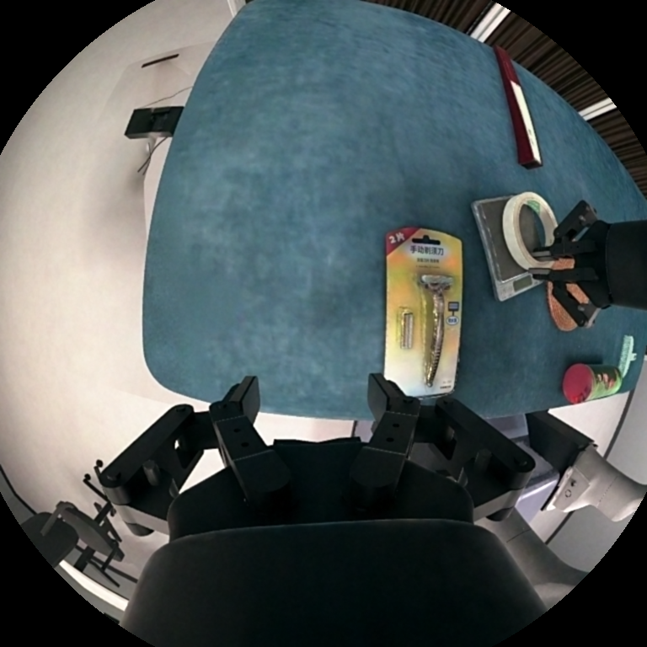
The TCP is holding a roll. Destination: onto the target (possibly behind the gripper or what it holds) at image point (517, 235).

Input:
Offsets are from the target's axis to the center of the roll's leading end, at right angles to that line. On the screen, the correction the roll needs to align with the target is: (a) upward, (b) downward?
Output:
(b) downward
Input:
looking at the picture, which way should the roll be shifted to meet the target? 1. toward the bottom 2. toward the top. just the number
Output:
1
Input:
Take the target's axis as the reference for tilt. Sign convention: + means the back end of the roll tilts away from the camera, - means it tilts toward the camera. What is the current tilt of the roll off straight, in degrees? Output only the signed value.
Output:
-3
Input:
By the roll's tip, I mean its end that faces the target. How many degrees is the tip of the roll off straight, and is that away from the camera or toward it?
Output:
3°, away from the camera
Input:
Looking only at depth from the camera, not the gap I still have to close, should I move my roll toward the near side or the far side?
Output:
Toward the near side.
